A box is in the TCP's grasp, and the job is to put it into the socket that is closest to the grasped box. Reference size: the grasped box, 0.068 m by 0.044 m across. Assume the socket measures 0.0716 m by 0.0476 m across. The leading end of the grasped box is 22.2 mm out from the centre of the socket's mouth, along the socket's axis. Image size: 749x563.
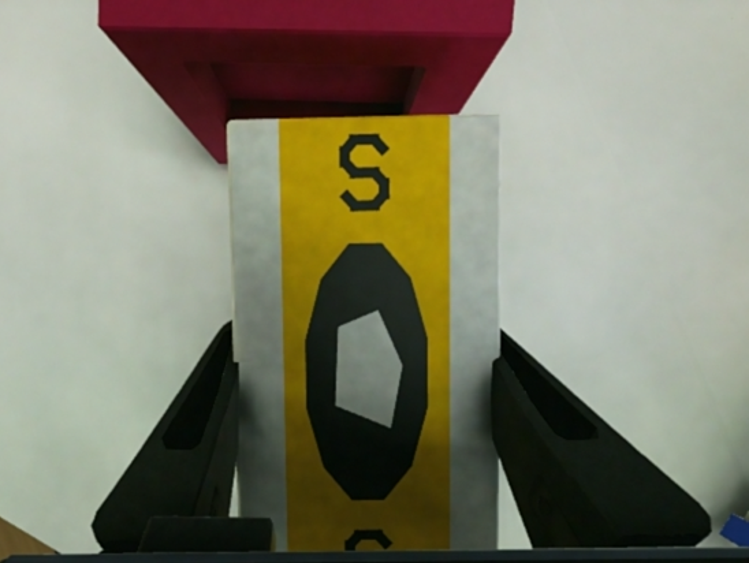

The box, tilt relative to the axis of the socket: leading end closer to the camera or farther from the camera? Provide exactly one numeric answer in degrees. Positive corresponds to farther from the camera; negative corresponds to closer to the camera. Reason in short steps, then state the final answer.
If it were straight, the box would be seen about 70° from end-on
It's seen about 69° from end-on
Its back end leans 70 - 69 = 1° closer to the camera, so its leading end points farther from the camera
Final answer: 1
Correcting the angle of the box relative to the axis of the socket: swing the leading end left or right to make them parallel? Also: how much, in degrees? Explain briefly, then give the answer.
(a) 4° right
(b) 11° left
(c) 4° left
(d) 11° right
Leading end at (355, 150)
50 mm back along its center line: (357, 316)
If it were straight, that would be at (344, 316)
The difference has a component of 12.6 px right
At about 3.24 px/mm, that's 12.6 / 3.24 = 3.9 mm
Its back end leans asin(3.9 / 50) = 4° that way, so its leading end points left
Final answer: a
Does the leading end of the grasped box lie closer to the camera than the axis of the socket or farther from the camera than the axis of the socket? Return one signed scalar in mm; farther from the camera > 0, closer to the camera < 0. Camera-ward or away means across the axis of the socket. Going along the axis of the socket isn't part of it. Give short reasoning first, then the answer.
Leading end at (355, 150), socket at (307, 104)
Gap along the axis ≈ 22.2 mm
Pushed straight in, it lands at (360, 73)
Its miss has a component of 33.5 px closer to the camera
Scale that way ≈ 1.65 px/mm
Offset = 33.5 / 1.65 = 20.3 mm
Final answer: -20.3
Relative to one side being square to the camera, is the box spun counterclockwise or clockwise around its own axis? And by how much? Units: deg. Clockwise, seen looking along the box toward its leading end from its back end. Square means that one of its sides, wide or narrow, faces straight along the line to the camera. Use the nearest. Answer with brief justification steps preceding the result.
Across its leading end, its midline runs from (242, 153) to (468, 147)
Square to the camera, that would run from (245, 157) to (472, 143)
So it's rolled about 6° clockwise
Final answer: 6° clockwise
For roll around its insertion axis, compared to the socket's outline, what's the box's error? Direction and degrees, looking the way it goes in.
Clockwise 3°
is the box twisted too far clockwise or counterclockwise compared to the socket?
clockwise
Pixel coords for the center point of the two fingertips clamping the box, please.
(356, 328)
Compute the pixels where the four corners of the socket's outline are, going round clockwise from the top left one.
(180, 60), (427, 66), (400, 136), (226, 130)
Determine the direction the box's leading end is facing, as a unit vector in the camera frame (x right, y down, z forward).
[-0.02, -1.00, -0.05]
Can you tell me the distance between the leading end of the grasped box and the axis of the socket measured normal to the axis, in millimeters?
25.9
